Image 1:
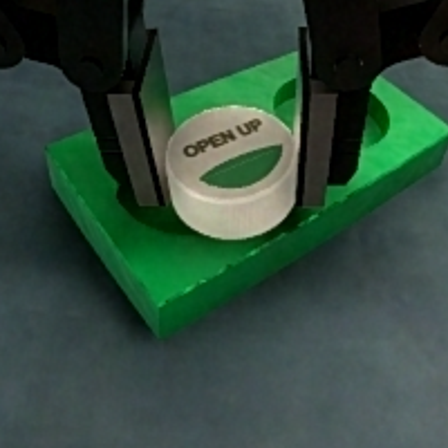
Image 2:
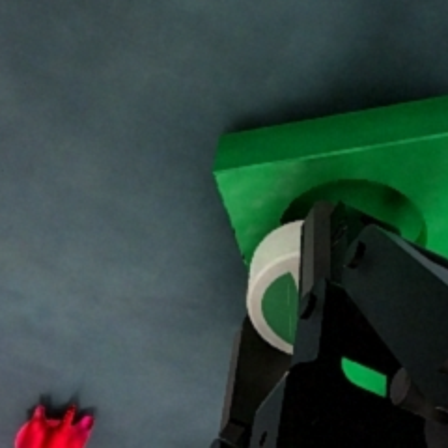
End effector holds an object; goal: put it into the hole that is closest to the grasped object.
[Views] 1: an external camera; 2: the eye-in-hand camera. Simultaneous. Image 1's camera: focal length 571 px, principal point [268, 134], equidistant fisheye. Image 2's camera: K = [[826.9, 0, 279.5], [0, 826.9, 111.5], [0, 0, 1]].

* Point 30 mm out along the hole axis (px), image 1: [188, 84]
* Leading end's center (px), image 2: [313, 273]
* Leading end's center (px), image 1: [234, 187]
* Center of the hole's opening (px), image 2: [352, 238]
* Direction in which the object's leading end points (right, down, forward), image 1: [0.01, 0.70, 0.71]
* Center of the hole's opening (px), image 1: [184, 178]
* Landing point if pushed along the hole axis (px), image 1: [233, 194]
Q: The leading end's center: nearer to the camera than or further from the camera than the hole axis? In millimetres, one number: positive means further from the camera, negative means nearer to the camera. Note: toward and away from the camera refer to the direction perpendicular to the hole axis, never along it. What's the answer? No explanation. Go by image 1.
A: -4.5
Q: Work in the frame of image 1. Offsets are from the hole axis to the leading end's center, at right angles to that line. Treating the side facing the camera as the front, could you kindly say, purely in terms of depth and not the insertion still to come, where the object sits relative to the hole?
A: In front of it
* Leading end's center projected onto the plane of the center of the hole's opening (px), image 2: [313, 265]
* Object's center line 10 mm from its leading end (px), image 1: [231, 160]
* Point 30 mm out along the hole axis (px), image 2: [354, 331]
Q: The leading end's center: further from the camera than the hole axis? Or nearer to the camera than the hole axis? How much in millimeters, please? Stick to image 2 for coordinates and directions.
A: 9.3 mm further
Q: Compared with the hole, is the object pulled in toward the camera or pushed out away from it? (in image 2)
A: Pushed out
